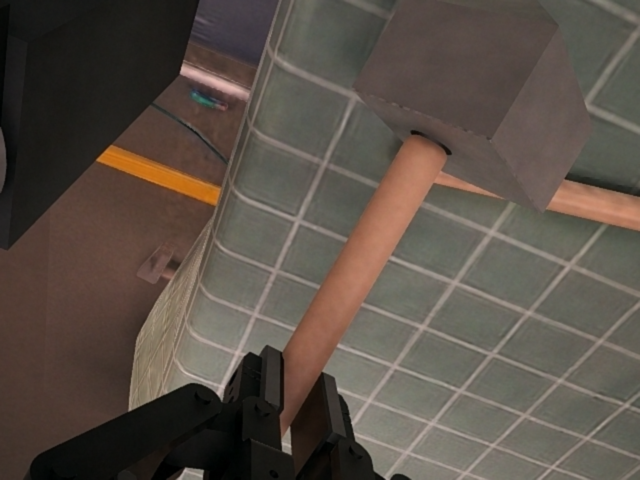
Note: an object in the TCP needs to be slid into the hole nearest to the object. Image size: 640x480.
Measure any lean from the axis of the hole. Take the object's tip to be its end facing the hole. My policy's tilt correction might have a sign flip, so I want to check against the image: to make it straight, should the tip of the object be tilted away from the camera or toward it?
The tip should be tilted away from the camera.
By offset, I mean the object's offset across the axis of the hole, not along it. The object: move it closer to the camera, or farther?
Farther
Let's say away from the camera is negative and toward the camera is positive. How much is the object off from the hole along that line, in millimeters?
+7.2 mm
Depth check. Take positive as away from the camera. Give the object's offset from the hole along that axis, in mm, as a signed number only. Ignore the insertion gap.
-7.2
